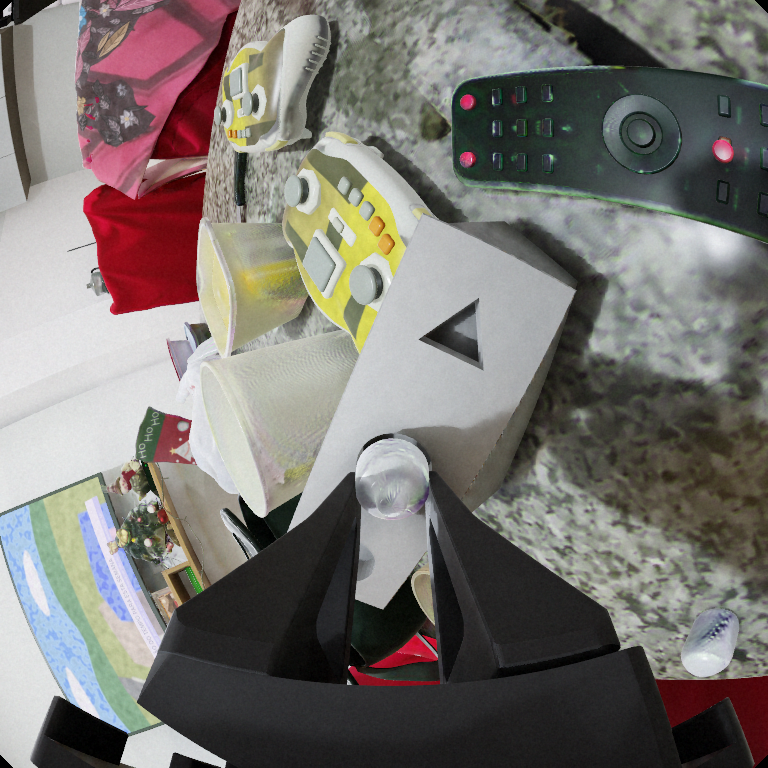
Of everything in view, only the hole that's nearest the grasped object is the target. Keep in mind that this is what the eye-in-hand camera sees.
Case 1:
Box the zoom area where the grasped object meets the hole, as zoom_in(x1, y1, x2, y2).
zoom_in(330, 380, 460, 510)
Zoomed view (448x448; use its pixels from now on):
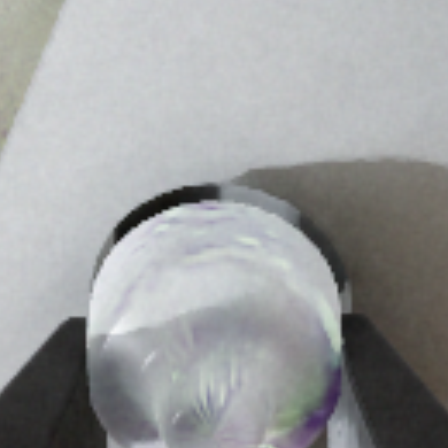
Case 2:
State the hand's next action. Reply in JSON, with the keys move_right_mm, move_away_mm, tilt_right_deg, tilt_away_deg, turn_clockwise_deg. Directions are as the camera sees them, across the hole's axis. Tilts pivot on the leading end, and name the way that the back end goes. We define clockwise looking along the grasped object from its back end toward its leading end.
{"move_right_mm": 0.3, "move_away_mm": 2.7, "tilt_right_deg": -6, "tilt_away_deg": 1, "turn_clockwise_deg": 0}
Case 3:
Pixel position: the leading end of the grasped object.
[215, 308]
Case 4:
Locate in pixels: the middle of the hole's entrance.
[219, 304]
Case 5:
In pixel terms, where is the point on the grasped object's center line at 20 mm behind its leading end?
[212, 429]
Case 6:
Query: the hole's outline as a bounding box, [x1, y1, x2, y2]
[91, 184, 351, 412]
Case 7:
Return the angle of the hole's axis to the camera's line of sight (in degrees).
29°
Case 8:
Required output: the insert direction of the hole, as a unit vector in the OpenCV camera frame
[0.13, -0.26, 0.96]
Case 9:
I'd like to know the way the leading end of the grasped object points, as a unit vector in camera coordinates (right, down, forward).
[0.03, -0.26, 0.96]
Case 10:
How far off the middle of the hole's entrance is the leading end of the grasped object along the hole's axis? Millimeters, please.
6.0 mm
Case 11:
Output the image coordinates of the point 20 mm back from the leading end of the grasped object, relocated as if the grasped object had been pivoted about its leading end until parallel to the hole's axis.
[187, 428]
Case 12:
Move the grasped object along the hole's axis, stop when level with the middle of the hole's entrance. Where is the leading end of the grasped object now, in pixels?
[222, 279]
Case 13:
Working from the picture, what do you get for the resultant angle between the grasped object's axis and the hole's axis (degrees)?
6°
